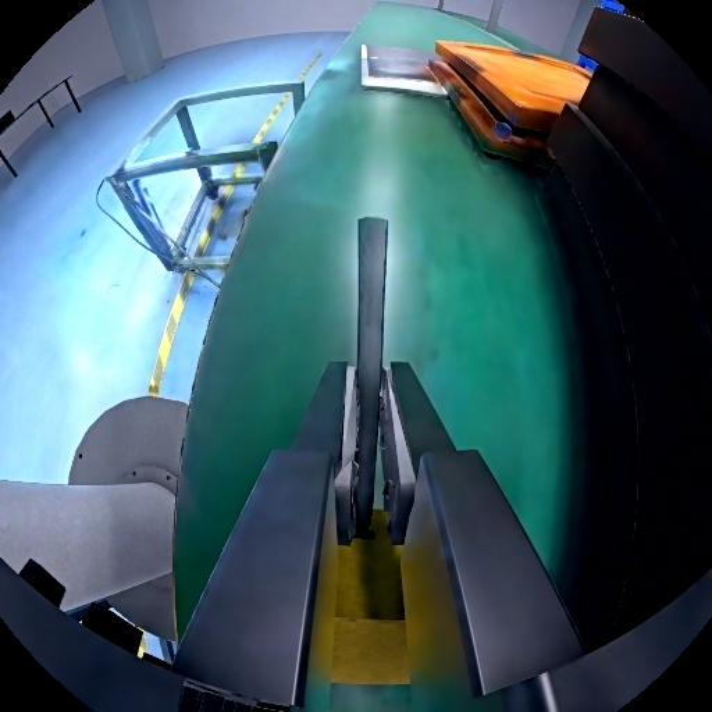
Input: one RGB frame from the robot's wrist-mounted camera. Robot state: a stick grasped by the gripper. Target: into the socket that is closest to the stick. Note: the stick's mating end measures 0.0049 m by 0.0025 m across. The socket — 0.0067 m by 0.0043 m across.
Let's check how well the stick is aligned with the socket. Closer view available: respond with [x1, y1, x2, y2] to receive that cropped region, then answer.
[300, 430, 440, 570]
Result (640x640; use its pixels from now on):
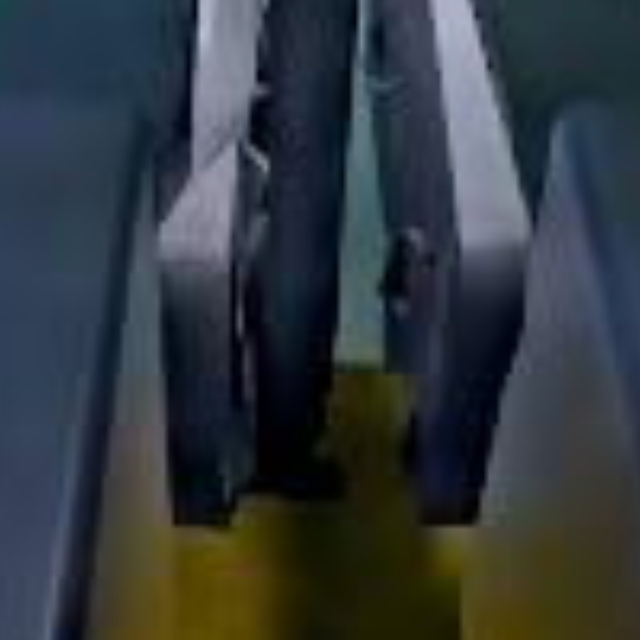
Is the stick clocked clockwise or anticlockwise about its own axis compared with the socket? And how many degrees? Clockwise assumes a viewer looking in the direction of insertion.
Hard to tell from this view: somewhere between 7° clockwise and 23° anticlockwise. I'd look again from closer, or from another side.
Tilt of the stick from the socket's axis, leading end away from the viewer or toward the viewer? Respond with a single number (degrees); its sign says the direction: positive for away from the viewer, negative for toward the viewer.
-1
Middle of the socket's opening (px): (286, 475)
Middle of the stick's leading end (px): (286, 472)
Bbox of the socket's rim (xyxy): [229, 449, 343, 502]
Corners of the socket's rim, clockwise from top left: (231, 449), (340, 458), (343, 502), (229, 492)
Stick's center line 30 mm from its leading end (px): (306, 21)
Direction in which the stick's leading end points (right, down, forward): [-0.03, 1.00, 0.09]
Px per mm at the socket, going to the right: 16.7
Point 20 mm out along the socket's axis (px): (330, 202)
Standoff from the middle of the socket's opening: 0 mm
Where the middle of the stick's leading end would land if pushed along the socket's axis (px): (286, 477)
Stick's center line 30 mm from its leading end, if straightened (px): (355, 31)
